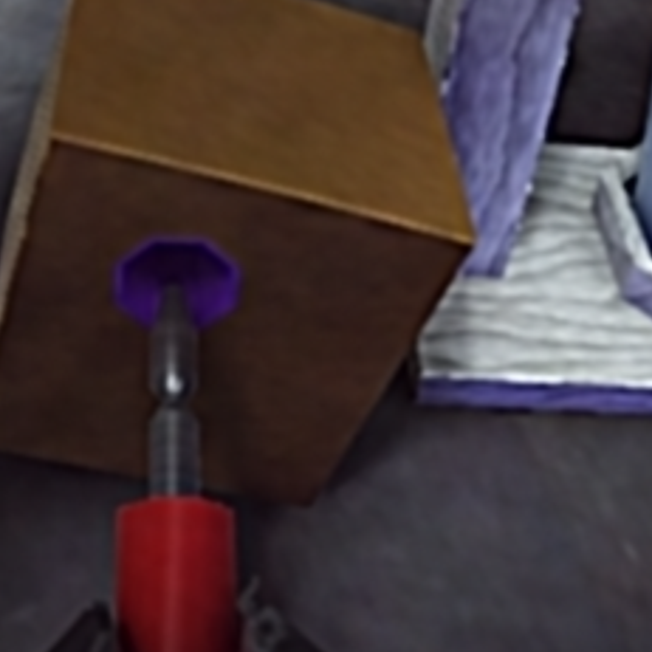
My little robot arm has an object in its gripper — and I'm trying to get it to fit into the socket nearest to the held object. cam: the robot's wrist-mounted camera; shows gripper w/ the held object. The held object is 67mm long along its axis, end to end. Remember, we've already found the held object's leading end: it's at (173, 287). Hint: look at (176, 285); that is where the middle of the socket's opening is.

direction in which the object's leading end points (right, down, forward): [-0.03, -0.92, 0.39]
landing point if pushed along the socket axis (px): (173, 276)

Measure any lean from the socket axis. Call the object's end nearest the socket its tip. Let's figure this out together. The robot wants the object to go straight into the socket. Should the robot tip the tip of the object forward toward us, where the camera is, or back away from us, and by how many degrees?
Back away from us, 16 degrees.

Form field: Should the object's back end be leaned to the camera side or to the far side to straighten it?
The back end should be leaned 16° to the camera side.

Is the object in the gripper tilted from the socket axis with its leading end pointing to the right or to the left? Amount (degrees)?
1° left

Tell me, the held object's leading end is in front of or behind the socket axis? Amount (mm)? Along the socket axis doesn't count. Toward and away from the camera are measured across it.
1.8 mm in front

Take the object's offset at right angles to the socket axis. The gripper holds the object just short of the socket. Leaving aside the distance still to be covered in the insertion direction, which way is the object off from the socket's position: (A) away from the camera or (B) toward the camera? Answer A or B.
B
